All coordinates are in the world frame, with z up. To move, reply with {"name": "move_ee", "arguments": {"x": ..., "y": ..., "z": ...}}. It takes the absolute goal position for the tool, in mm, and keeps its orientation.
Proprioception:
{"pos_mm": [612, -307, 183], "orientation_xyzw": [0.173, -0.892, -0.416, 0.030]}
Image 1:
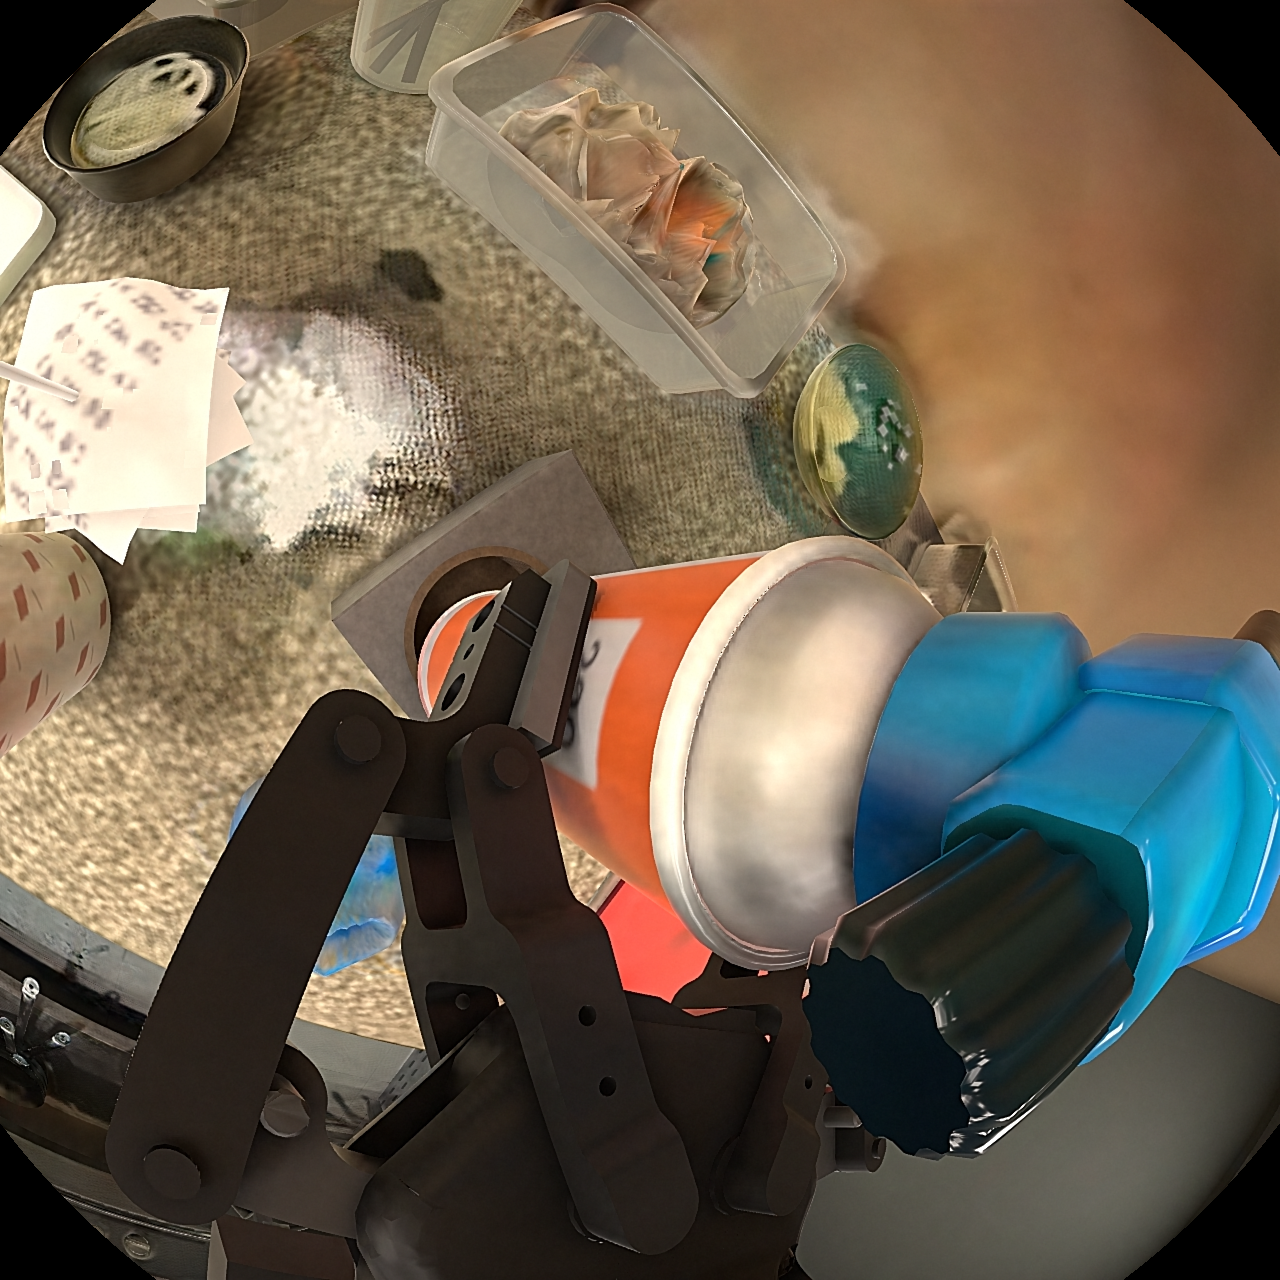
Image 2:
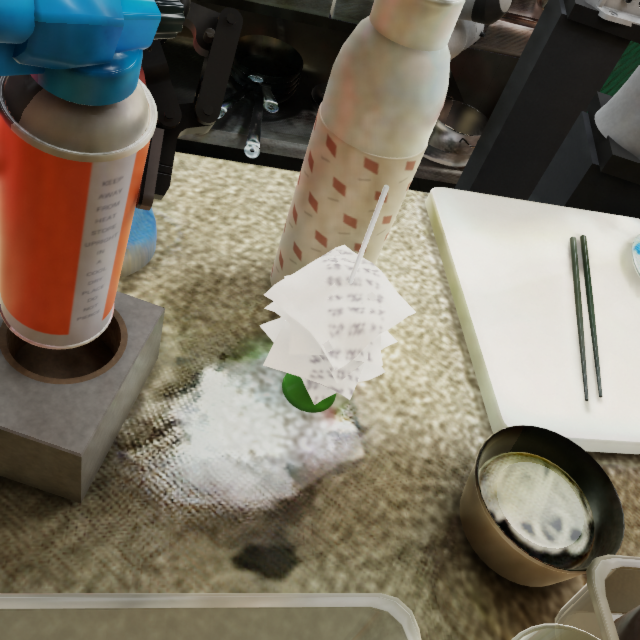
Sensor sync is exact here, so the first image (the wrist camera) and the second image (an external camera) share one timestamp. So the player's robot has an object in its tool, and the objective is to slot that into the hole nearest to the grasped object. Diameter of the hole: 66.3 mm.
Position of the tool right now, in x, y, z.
[612, -307, 183]
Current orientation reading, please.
[0.173, -0.892, -0.416, 0.030]
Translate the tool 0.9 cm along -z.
{"name": "move_ee", "arguments": {"x": 612, "y": -307, "z": 174}}
